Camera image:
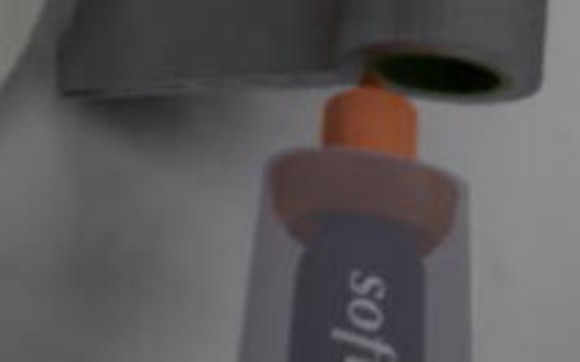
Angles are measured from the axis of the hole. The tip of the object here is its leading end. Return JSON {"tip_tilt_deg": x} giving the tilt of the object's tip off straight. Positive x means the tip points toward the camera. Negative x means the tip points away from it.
{"tip_tilt_deg": -23}

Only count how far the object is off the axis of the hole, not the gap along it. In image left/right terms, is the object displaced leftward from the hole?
Yes

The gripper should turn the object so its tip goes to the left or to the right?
So the tip goes to the right.
